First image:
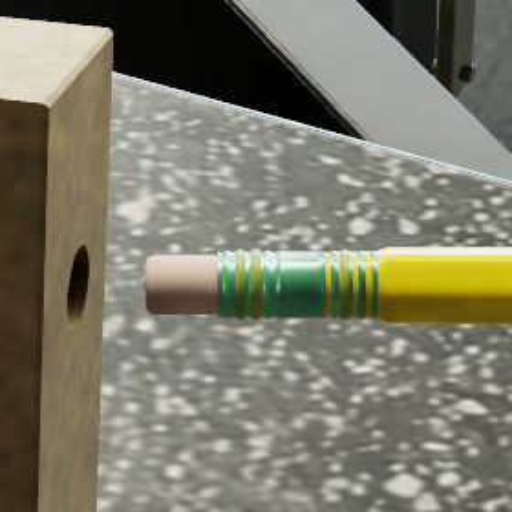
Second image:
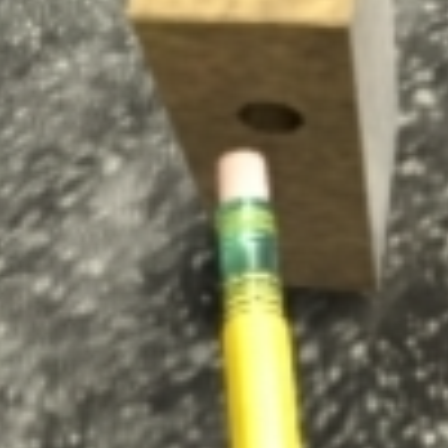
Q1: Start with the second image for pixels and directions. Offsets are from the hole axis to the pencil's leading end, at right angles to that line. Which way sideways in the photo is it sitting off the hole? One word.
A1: left
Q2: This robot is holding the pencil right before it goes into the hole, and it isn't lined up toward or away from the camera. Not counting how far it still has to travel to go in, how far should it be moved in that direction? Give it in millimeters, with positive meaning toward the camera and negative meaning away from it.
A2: -2 mm
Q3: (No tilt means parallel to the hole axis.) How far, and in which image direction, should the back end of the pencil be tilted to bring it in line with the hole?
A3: 11° to the left
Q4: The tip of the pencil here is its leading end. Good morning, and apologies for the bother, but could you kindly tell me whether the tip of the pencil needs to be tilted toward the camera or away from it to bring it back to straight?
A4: Toward
